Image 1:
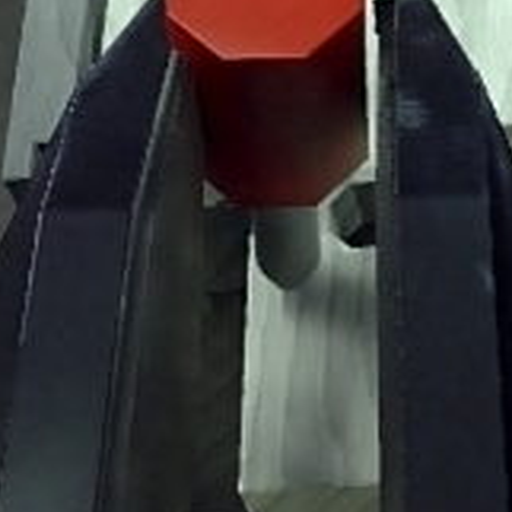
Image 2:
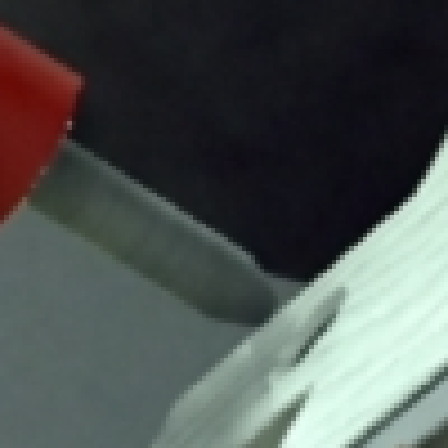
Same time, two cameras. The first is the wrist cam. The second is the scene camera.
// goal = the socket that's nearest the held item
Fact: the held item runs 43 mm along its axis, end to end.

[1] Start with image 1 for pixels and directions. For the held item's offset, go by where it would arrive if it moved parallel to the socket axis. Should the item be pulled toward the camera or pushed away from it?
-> pushed
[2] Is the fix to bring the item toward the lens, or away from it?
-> Away from the lens, 5.4 mm.
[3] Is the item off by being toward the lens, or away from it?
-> Toward the lens, 5.4 mm.
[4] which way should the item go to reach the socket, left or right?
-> right
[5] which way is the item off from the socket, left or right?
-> left
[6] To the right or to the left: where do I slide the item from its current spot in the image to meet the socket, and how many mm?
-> To the right, 8.6 mm
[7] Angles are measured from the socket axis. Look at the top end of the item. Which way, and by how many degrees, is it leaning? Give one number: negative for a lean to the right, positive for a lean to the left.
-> -9°
